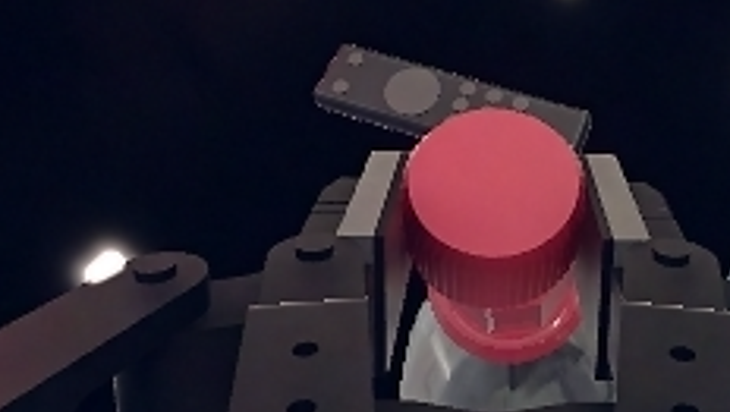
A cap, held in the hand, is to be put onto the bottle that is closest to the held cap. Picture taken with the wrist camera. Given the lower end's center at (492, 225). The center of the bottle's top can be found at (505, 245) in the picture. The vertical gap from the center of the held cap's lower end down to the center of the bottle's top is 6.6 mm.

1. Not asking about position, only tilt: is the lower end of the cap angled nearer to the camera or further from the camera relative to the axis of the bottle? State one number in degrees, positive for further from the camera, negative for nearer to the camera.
-3.0
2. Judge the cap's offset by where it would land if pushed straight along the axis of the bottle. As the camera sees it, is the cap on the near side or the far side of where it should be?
the far side
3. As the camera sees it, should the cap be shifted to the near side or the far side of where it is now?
the near side
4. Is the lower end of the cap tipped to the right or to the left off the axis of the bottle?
left
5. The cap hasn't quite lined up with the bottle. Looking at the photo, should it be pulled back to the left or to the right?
It should be pulled back to the right.
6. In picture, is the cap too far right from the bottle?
No
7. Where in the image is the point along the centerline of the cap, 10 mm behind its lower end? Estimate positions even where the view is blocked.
(493, 197)
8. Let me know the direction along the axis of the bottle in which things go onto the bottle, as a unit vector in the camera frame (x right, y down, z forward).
[0.05, 0.56, 0.83]
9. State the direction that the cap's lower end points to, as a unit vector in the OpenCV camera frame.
[-0.02, 0.61, 0.79]
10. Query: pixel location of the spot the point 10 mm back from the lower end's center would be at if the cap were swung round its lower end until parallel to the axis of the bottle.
(489, 200)
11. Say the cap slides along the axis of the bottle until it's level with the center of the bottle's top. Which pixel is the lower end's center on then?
(495, 241)
